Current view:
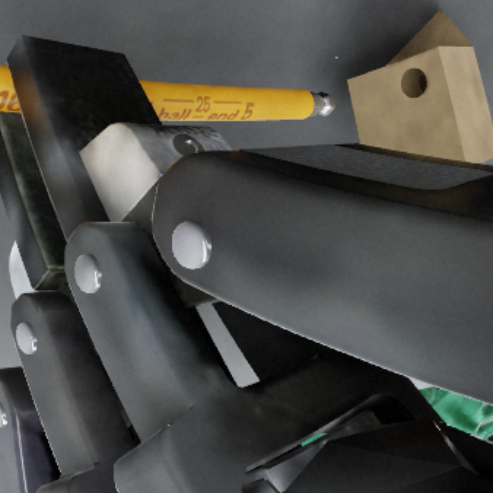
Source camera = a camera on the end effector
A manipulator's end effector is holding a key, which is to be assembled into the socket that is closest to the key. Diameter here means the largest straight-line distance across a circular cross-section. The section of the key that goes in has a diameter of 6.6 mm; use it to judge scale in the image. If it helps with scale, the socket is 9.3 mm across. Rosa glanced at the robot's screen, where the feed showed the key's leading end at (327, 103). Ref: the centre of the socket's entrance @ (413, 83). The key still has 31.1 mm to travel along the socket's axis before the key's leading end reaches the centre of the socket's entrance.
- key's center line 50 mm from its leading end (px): (192, 102)
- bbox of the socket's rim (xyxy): [400, 67, 427, 98]
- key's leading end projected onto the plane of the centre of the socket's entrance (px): (390, 99)
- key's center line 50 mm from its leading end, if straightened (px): (179, 108)
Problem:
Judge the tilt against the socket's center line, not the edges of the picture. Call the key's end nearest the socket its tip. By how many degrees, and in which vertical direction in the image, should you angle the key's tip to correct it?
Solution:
2° up
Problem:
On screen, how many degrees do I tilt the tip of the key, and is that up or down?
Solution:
2°, up
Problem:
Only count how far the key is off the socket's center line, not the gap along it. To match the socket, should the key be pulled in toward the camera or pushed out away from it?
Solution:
Pulled in
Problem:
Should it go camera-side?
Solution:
Yes.
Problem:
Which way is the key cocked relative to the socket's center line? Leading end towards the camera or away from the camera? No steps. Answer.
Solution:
away
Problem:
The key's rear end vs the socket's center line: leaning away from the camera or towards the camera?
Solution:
towards
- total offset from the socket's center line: 9.8 mm
